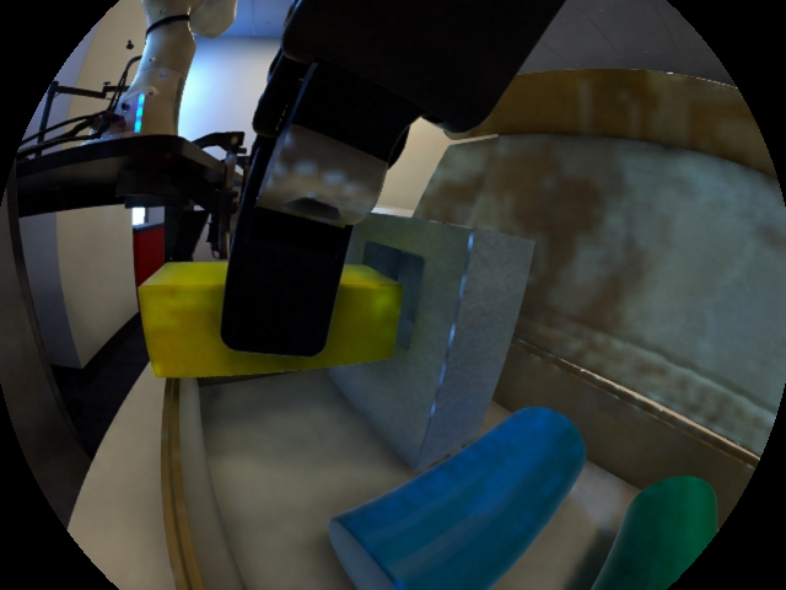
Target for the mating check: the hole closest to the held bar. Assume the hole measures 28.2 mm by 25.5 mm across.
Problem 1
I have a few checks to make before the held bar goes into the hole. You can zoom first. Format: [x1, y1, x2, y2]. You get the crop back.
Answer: [120, 100, 500, 480]
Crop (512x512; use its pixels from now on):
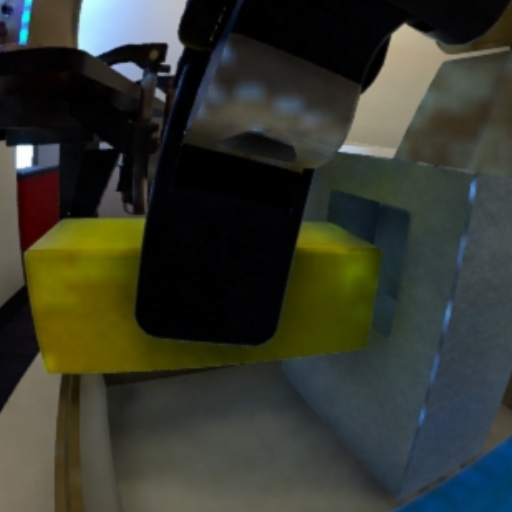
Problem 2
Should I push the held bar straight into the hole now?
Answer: Not yet. Swing the held bar's rear end 3° down in the image and 6° toward the camera, pivoting on its leading end. Move the held bar 5 mm up in the image and 2 mm toward the camera. Then guide it straight in.
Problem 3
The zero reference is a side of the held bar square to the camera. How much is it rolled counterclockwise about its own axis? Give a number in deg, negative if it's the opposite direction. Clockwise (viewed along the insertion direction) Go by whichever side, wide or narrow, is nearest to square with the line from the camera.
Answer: -21
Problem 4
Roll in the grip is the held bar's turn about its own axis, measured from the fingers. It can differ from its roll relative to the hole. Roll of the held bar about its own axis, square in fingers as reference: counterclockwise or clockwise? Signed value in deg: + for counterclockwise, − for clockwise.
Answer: -2
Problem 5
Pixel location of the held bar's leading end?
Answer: x=348, y=281
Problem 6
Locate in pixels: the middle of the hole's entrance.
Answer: x=357, y=257
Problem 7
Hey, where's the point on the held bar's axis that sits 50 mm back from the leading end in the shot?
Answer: x=100, y=288
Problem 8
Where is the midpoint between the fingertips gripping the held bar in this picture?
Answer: x=194, y=299
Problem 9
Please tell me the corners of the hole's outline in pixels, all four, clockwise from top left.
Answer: x=330, y=188, x=411, y=211, x=389, y=340, x=319, y=289
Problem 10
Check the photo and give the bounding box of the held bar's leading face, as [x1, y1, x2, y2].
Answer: [322, 221, 385, 350]
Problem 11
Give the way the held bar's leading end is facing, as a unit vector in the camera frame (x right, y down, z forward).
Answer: [0.86, -0.01, 0.51]
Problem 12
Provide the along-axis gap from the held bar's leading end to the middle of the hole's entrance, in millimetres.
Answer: 1 mm
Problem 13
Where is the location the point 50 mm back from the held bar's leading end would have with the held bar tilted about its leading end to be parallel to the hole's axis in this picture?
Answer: x=97, y=304
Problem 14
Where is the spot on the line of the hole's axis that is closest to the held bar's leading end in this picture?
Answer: x=351, y=257
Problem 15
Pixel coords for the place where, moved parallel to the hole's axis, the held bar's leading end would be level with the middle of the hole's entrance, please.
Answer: x=354, y=280
